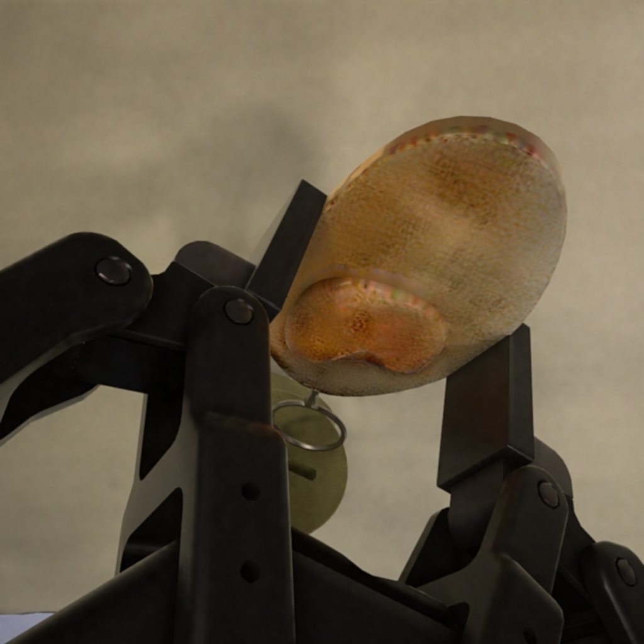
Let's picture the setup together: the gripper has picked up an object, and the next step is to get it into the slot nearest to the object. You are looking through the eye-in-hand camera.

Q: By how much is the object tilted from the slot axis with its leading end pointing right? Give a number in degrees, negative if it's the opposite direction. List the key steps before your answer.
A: Leading end at (291, 442)
50 mm back along its center line: (362, 369)
If it were straight, that would be at (353, 375)
The difference has a component of 9.1 px right
At about 3.47 px/mm, that's 9.1 / 3.47 = 2.6 mm
Its back end leans asin(2.6 / 50) = 3° that way, so its leading end points left
So: -3
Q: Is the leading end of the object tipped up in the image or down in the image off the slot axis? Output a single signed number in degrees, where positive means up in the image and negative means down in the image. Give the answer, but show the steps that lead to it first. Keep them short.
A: Leading end at (291, 442)
50 mm back along its center line: (362, 369)
If it were straight, that would be at (353, 375)
The difference has a component of 7.6 px up in the image
At about 3.3 px/mm, that's 7.6 / 3.3 = 2.3 mm
Its back end leans asin(2.3 / 50) = 3° that way, so its leading end points down in the image
So: -3
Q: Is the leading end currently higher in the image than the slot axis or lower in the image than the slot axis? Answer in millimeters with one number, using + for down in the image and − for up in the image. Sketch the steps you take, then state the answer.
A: Leading end at (291, 442), slot at (277, 458)
Gap along the axis ≈ 1.6 mm
Pushed straight in, it lands at (289, 444)
Its miss has a component of 15.9 px up in the image
Scale that way ≈ 2.9 px/mm
Offset = 15.9 / 2.9 = 5.5 mm
So: -5.5
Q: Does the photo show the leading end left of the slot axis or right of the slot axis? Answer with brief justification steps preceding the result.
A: Leading end at (291, 442), slot at (277, 458)
Gap along the axis ≈ 1.6 mm
Pushed straight in, it lands at (289, 444)
Its miss has a component of 11.8 px right
Scale that way ≈ 2.91 px/mm
Offset = 11.8 / 2.91 = 4.1 mm
So: right
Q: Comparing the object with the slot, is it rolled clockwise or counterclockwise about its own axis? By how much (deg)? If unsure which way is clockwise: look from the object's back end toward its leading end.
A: 0°
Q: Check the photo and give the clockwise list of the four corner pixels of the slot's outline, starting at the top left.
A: (240, 434), (317, 470), (314, 482), (235, 445)
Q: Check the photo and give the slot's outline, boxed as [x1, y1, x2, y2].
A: [235, 434, 317, 482]
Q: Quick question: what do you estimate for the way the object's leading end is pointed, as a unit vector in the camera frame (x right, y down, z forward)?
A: [-0.42, 0.54, 0.73]
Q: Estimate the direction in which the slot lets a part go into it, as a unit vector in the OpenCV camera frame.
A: [-0.37, 0.51, 0.77]
